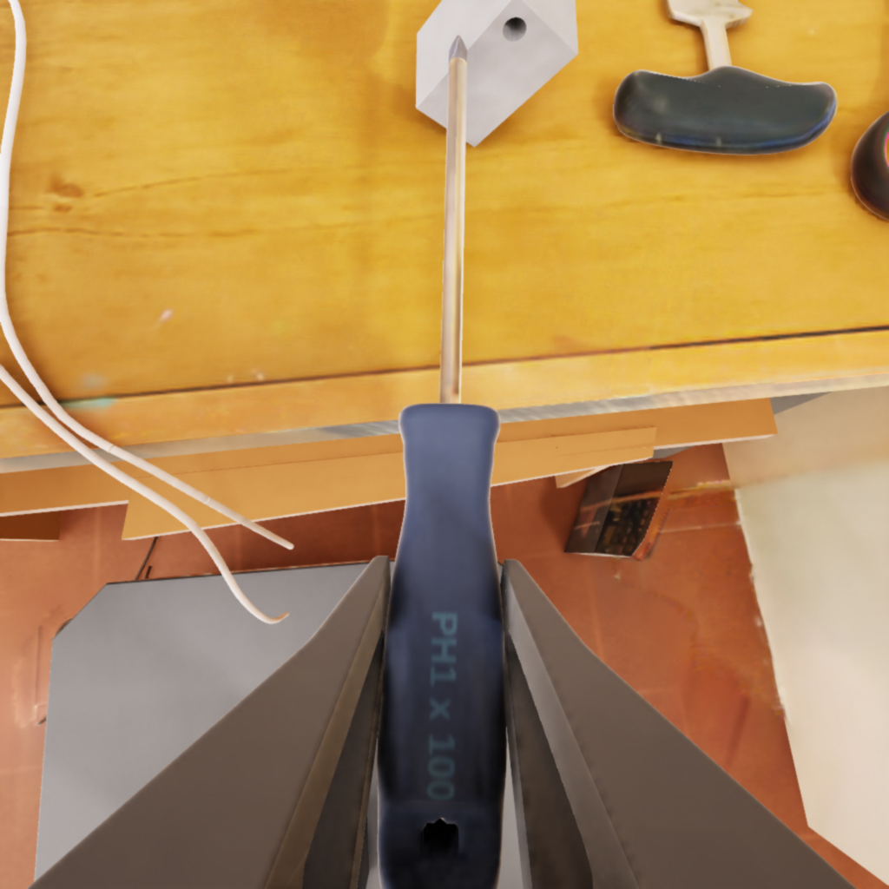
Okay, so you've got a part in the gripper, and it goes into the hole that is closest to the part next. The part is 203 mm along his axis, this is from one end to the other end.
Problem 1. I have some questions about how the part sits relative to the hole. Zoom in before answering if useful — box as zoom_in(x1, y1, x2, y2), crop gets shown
zoom_in(350, 0, 560, 210)
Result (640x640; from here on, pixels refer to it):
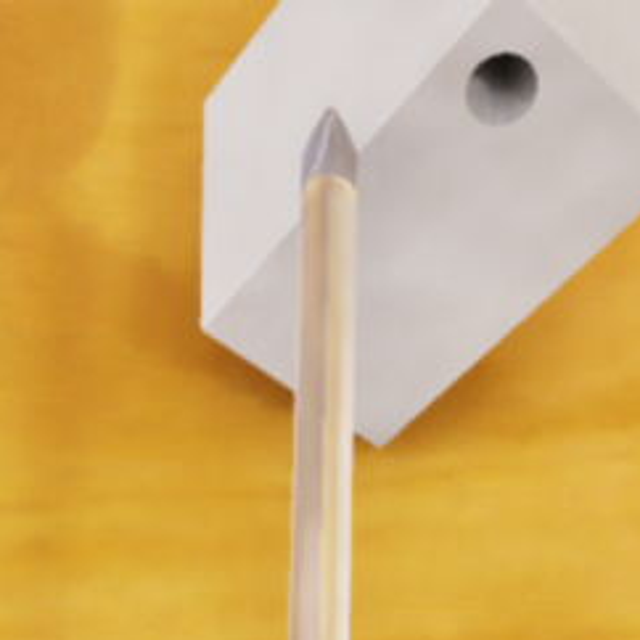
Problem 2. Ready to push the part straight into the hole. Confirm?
Not yet. Move the part 15.4 mm right and 4.9 mm to the far side. Then slide it straight in.
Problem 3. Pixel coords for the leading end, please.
[331, 108]
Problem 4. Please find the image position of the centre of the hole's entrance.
[501, 90]
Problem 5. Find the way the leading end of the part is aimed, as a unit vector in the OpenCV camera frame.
[0.03, -0.98, 0.20]
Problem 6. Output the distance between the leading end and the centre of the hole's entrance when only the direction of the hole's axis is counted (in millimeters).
6.3 mm
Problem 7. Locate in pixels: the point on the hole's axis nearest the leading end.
[503, 146]
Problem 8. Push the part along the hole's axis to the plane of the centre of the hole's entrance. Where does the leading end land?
[330, 52]
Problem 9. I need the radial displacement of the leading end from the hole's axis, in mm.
16.1 mm
